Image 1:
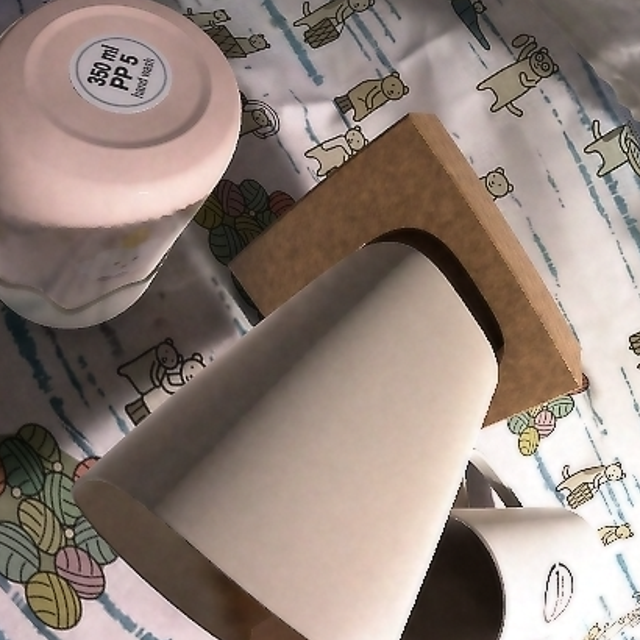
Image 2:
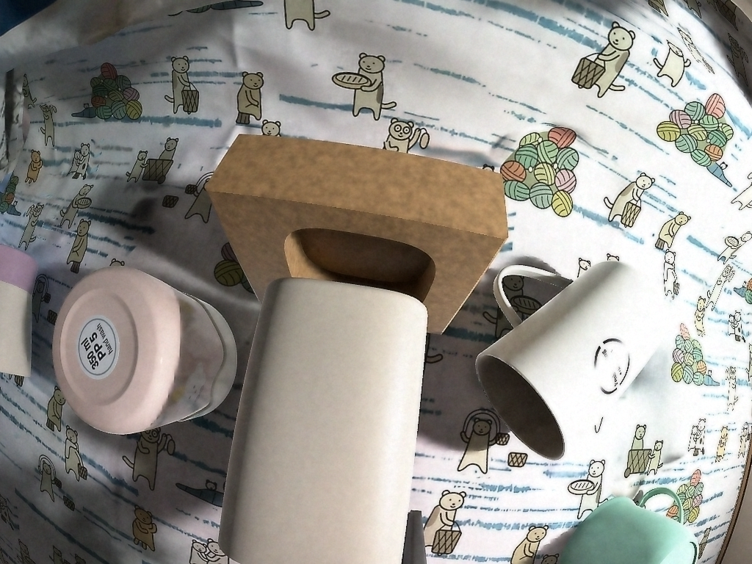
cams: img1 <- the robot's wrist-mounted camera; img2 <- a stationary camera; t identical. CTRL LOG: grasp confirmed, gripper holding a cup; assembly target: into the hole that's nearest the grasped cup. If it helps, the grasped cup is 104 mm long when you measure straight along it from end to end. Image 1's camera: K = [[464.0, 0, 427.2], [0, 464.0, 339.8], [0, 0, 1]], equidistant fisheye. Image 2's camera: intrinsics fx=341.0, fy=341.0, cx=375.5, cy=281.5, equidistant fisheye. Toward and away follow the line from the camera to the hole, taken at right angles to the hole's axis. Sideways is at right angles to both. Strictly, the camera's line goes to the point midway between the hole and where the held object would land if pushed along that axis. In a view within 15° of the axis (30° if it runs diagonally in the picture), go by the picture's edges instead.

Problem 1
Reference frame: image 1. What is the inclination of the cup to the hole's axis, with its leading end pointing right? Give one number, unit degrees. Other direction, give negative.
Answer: 1
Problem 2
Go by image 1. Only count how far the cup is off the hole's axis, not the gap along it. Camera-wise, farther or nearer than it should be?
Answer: Nearer
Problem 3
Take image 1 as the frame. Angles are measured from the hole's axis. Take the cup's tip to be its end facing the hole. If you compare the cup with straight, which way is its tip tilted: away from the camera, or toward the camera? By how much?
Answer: Toward the camera, 8 degrees
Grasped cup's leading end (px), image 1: [392, 342]
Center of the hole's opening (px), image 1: [402, 328]
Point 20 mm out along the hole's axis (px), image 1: [384, 352]
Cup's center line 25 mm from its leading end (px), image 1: [359, 384]
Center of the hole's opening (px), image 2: [357, 277]
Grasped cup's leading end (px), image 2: [347, 308]
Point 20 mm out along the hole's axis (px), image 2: [349, 316]
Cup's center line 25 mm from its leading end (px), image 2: [338, 364]
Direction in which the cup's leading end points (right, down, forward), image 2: [0.13, -0.92, 0.37]
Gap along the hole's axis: 17.9 mm
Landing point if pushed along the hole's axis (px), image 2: [355, 273]
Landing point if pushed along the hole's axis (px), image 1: [407, 321]
